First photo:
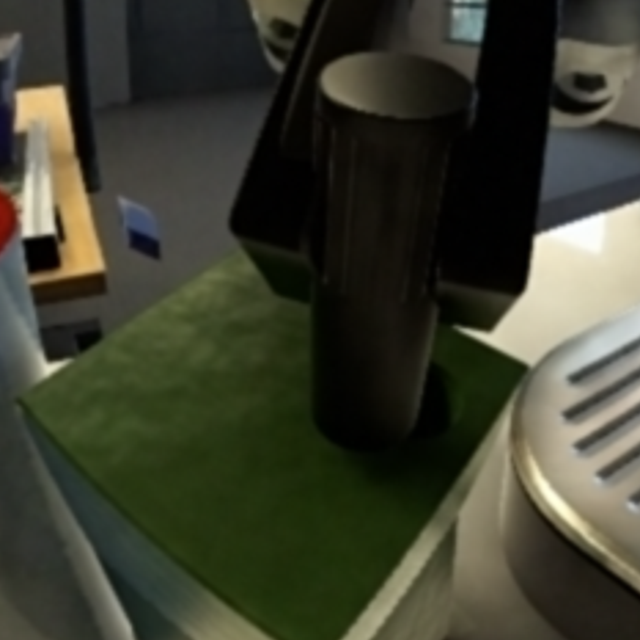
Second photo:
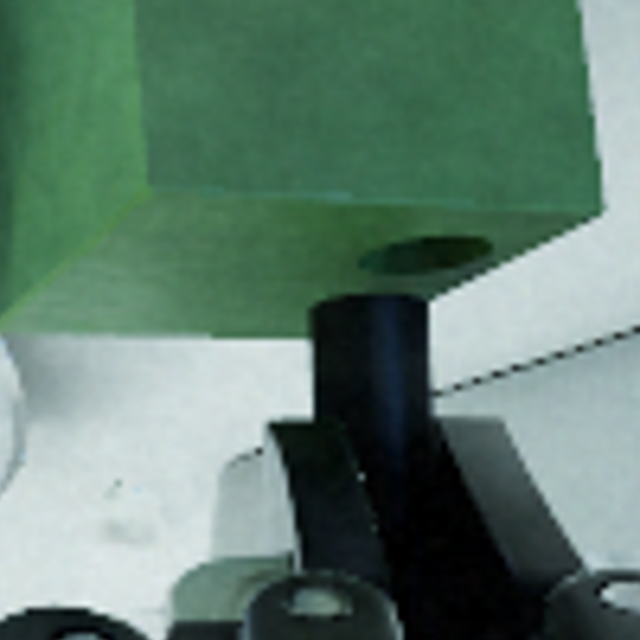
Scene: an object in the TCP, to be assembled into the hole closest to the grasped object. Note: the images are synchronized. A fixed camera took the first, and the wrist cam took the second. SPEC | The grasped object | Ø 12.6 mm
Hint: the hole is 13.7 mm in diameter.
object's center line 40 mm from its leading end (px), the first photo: [395, 104]
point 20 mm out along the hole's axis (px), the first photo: [441, 284]

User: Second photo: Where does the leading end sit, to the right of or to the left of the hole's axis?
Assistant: left

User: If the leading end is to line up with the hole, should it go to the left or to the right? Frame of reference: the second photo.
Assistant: right

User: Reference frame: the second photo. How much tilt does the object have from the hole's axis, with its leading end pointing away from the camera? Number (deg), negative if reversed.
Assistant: 0
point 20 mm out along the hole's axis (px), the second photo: [445, 448]
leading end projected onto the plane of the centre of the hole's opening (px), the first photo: [361, 424]
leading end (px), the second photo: [368, 306]

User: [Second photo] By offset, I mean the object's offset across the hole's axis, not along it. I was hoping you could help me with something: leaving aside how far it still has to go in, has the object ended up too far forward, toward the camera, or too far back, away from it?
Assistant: back

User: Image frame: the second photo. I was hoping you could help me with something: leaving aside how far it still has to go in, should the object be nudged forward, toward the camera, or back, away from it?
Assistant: forward
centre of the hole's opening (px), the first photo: [411, 395]
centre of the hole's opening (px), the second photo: [424, 256]
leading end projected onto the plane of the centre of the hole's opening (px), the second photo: [365, 276]
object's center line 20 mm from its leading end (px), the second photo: [376, 494]
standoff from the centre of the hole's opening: 3.3 mm
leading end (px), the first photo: [363, 409]

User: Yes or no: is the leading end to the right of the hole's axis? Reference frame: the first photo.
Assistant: no

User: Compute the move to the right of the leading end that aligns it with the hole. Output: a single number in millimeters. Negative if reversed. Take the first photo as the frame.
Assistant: 5.2
